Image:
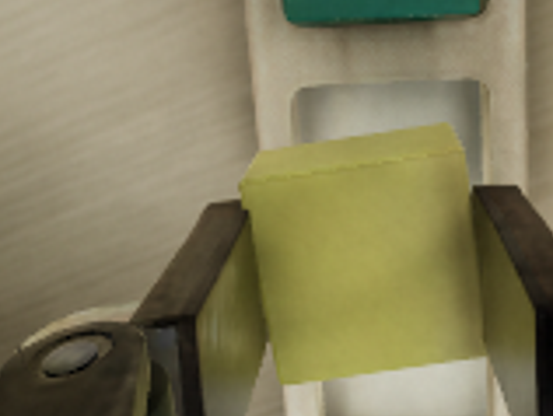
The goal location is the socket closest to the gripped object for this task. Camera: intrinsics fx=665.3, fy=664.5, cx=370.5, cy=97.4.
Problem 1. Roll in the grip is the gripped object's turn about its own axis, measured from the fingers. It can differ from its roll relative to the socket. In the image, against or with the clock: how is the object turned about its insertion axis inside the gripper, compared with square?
against the clock

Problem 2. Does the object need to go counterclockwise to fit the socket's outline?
No

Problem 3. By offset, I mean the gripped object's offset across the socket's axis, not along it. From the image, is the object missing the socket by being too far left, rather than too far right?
Yes

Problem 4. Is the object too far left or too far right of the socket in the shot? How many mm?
Left, 5 mm

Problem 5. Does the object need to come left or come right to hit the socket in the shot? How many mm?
Right, 5 mm
